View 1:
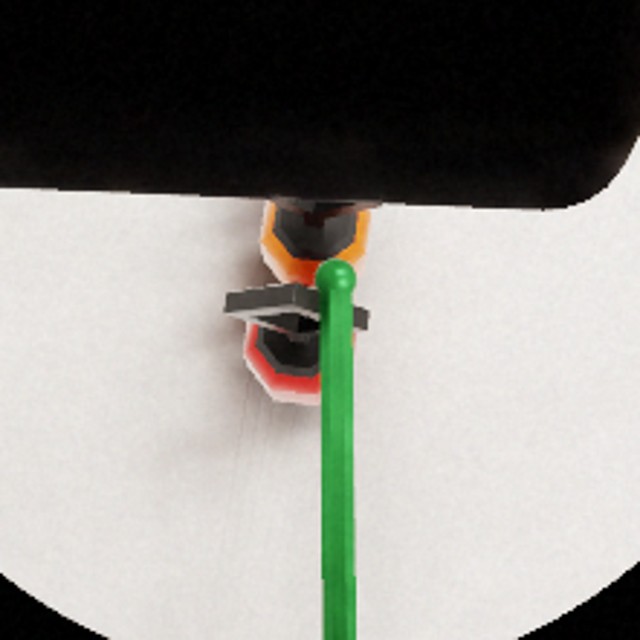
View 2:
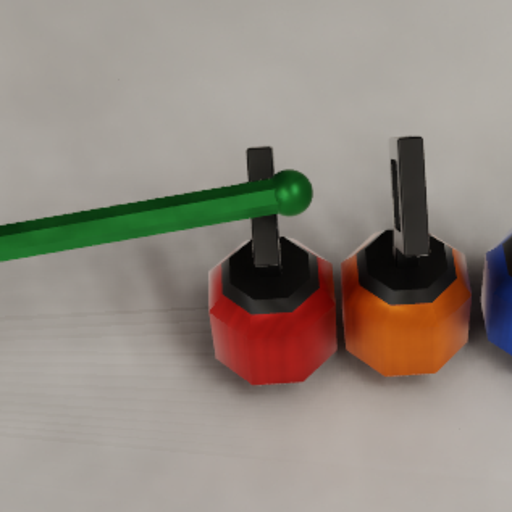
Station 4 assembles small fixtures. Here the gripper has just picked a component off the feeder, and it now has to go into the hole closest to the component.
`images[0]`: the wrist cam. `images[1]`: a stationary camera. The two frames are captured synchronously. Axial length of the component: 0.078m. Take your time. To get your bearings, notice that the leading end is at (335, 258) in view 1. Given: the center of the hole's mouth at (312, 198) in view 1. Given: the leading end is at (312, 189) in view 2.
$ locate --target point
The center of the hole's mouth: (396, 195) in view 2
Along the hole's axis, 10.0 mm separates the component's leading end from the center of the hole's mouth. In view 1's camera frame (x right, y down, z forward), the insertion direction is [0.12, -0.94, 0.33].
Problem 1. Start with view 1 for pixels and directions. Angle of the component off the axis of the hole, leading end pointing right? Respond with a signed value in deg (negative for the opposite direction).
-8

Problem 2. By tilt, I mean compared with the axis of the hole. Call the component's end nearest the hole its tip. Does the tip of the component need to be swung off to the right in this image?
Yes.

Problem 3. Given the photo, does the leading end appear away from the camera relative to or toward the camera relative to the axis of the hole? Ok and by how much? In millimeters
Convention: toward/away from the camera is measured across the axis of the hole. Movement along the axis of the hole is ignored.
toward, 7.0 mm

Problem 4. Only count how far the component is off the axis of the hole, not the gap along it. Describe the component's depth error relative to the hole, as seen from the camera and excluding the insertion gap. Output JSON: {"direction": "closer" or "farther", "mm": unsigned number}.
{"direction": "closer", "mm": 7.0}
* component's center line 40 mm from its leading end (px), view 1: (338, 582)
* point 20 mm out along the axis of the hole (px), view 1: (292, 343)
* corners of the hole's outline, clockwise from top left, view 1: (268, 193), (311, 183), (356, 203), (313, 213)
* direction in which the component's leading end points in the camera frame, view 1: [-0.01, -0.95, 0.32]
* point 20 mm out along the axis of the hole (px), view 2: (228, 206)
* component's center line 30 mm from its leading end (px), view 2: (49, 234)
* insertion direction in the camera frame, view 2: [1.00, -0.07, -0.01]
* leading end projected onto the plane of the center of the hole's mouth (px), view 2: (401, 183)
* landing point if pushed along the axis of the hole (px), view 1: (345, 184)
